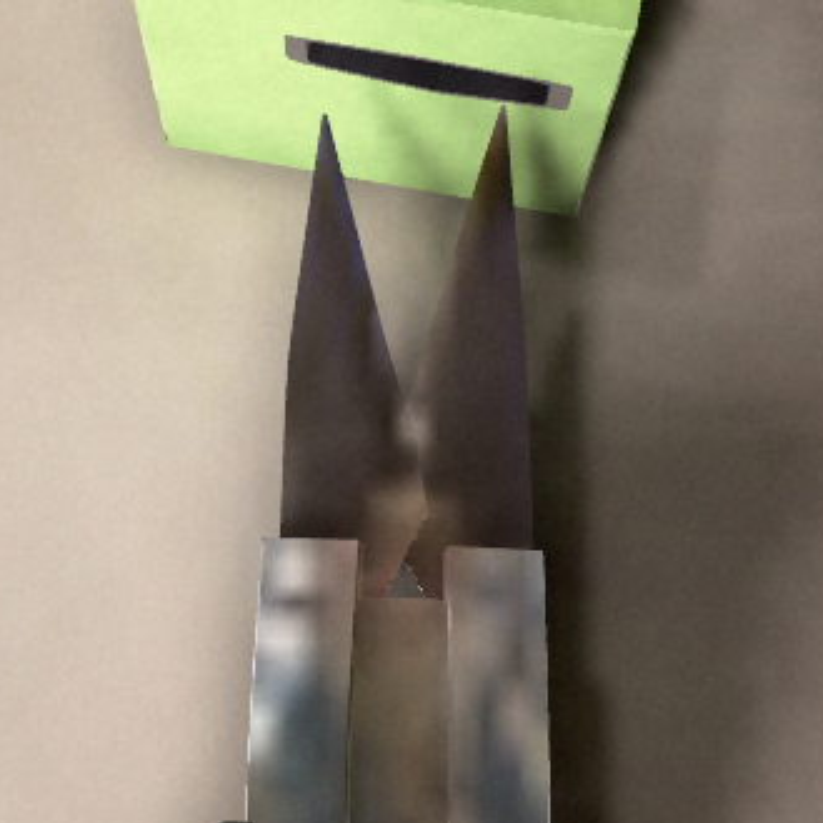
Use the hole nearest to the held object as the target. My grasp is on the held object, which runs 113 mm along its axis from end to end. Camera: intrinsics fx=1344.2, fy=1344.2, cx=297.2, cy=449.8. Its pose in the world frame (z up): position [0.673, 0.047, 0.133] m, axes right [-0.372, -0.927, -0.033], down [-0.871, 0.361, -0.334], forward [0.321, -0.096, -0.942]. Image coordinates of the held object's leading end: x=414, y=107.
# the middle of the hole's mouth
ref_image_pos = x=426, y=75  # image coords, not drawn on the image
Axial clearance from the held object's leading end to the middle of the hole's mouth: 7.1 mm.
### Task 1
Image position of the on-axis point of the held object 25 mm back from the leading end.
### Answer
x=409, y=369
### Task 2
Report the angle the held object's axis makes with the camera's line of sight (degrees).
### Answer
64
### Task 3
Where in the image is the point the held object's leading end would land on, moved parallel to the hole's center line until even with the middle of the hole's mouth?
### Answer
x=428, y=44
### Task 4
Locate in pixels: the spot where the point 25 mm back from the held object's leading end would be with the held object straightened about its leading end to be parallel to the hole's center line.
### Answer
x=359, y=351
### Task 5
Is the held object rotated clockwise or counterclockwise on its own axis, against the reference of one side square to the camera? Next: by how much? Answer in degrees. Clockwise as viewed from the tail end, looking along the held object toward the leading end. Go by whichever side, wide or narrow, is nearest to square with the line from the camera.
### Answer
1° clockwise
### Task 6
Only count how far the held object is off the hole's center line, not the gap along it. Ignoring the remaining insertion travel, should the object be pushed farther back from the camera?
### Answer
Yes.
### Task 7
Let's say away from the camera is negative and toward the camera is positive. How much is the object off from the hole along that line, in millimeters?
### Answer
+5 mm
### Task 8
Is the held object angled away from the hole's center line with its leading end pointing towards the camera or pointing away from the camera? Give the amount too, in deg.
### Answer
7° towards
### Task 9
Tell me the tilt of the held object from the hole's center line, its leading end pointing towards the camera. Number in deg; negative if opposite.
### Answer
+7
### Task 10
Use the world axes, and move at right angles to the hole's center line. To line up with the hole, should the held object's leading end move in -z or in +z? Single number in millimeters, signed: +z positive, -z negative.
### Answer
-5
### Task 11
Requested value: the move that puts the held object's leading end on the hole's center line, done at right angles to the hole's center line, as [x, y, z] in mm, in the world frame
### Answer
[-0.1, -0.1, -4.8]
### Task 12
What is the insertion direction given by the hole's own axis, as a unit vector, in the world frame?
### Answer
[0.82, -0.57, 0.00]
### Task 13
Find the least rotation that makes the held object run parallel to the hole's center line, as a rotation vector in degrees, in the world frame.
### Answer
[4, 6, -10]
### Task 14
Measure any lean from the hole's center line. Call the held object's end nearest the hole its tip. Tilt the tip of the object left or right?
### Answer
Right
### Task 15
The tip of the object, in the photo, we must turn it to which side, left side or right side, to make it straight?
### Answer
right
